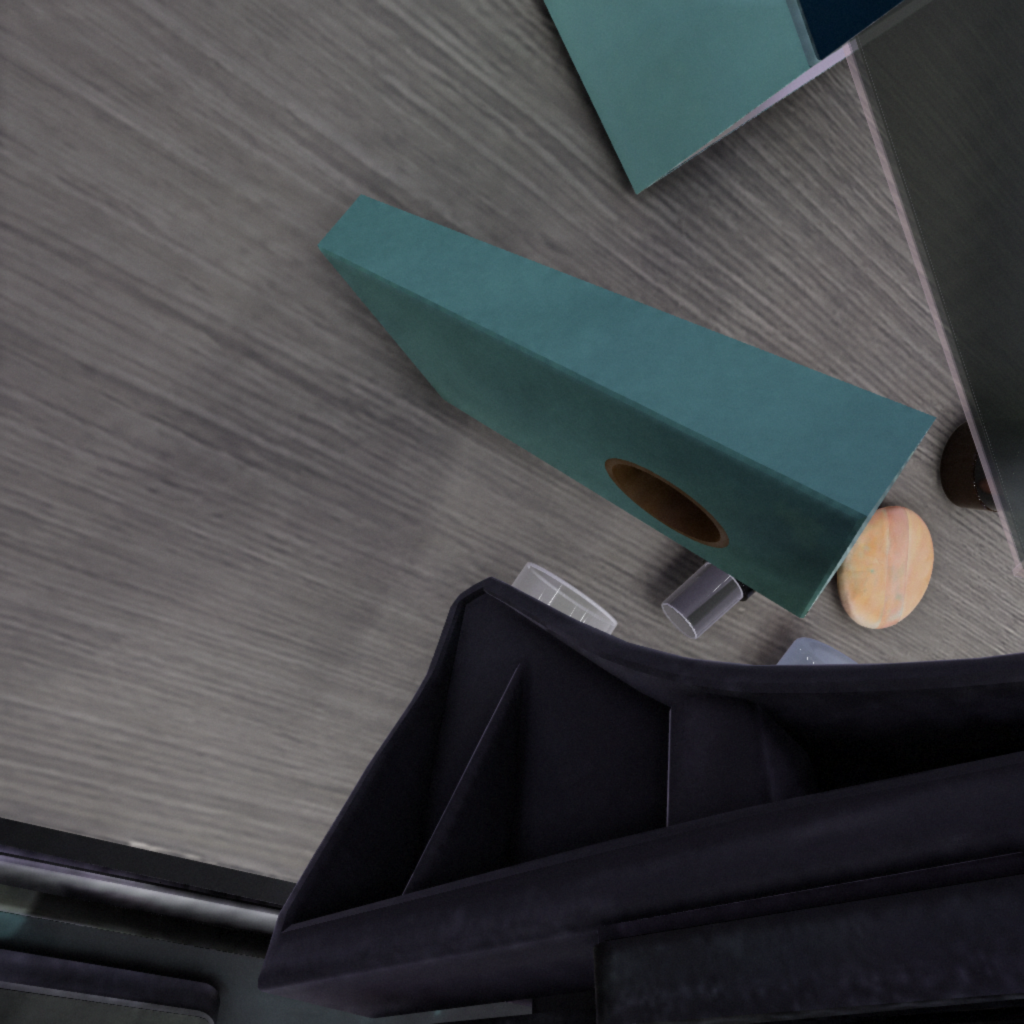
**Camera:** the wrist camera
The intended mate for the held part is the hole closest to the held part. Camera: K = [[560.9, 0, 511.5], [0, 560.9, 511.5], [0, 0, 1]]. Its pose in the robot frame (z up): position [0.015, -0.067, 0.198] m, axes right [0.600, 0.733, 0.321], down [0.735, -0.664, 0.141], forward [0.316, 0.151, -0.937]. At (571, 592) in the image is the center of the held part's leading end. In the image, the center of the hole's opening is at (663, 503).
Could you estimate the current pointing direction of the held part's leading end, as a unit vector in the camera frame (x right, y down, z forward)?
[0.57, -0.80, 0.16]
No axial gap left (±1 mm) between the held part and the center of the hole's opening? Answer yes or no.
no
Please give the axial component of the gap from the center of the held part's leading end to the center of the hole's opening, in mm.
28.4 mm
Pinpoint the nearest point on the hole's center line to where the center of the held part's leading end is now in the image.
(589, 603)
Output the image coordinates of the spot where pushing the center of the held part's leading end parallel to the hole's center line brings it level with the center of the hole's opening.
(641, 499)
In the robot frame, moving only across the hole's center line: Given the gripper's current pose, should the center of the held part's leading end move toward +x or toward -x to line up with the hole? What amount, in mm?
-x, 0.5 mm
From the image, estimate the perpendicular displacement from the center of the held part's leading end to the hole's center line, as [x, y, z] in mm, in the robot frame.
[-0.5, -0.1, 10.2]
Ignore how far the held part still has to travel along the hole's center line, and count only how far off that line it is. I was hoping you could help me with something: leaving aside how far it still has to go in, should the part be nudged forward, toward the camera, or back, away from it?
forward
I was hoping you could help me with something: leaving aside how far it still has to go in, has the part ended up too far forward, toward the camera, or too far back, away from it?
back
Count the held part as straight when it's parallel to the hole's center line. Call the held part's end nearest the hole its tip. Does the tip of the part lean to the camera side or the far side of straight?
It leans to the far side, by 4°.
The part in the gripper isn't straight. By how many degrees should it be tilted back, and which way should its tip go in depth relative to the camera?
4°, tip toward the camera
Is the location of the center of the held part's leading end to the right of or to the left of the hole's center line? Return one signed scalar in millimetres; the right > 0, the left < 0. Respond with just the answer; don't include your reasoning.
-4.8
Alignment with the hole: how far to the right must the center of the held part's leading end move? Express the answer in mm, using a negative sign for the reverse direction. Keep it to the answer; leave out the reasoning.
+4.8
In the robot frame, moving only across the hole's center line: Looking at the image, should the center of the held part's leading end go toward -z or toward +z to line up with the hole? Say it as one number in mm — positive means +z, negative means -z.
+10.2
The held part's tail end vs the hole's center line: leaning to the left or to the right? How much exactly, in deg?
right, 3°
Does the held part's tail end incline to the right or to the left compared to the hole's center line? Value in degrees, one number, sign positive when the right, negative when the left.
+3
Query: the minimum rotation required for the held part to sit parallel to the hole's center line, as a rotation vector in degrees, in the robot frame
[5, 1, -1]
